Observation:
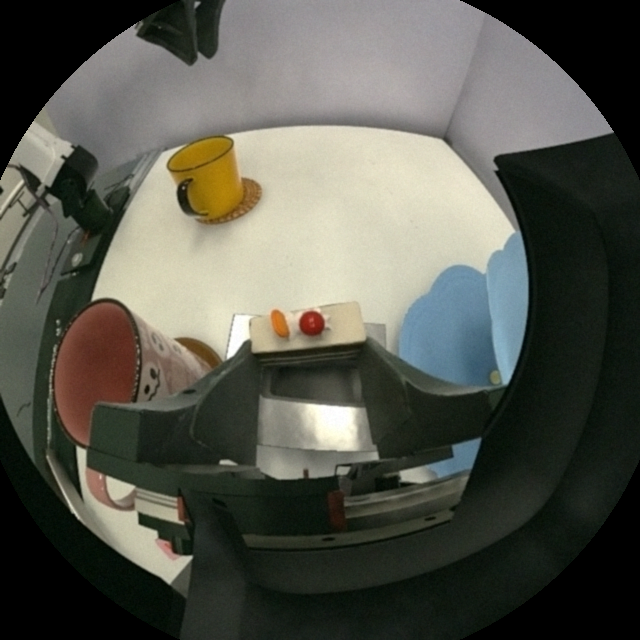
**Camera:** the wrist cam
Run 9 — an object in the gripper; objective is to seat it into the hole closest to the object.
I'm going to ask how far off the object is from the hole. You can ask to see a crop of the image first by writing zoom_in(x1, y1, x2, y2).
zoom_in(220, 230, 460, 470)
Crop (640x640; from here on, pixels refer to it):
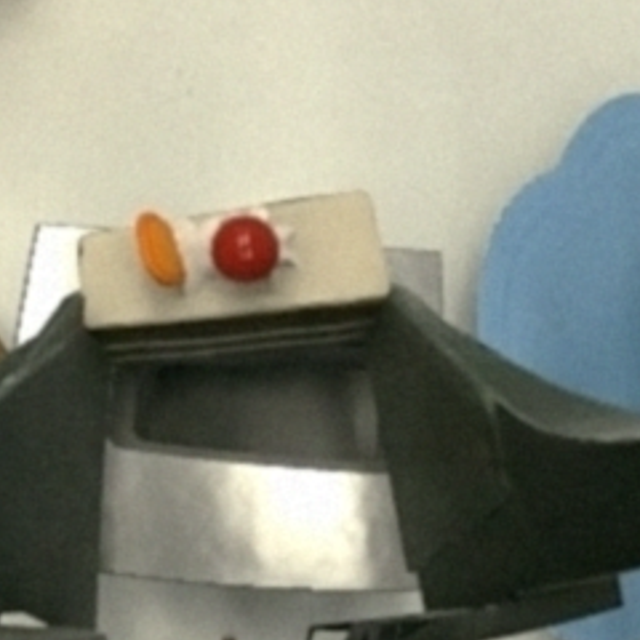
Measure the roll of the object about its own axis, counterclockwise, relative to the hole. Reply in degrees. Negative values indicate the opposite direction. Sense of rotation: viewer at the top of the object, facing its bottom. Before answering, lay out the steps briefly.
Across its bottom, its midline runs from (107, 325) to (352, 296)
Matched to the hole, that would run from (108, 300) to (355, 320)
So it's rolled about 12° counterclockwise
Answer: 12
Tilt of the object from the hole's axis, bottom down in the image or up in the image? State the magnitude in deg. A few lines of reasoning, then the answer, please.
Bottom at (231, 311)
50 mm back along its center line: (231, 229)
If it were straight, that would be at (226, 234)
The difference has a component of 5.4 px up in the image
At about 4.94 px/mm, that's 5.4 / 4.94 = 1.1 mm
Its top leans asin(1.1 / 50) = 1° that way, so its bottom points down in the image
Answer: 1 deg down
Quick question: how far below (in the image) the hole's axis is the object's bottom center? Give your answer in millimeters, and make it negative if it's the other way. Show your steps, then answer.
Bottom at (231, 311), hole at (268, 400)
Gap along the axis ≈ 6.1 mm
Pushed straight in, it lands at (231, 317)
Its miss has a component of 82.0 px up in the image
Scale that way ≈ 3.71 px/mm
Offset = 82.0 / 3.71 = 22.1 mm
Answer: -22.1
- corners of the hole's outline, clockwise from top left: (143, 331), (400, 348), (398, 463), (130, 446)
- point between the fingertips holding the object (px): (233, 271)
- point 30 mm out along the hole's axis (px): (274, 379)
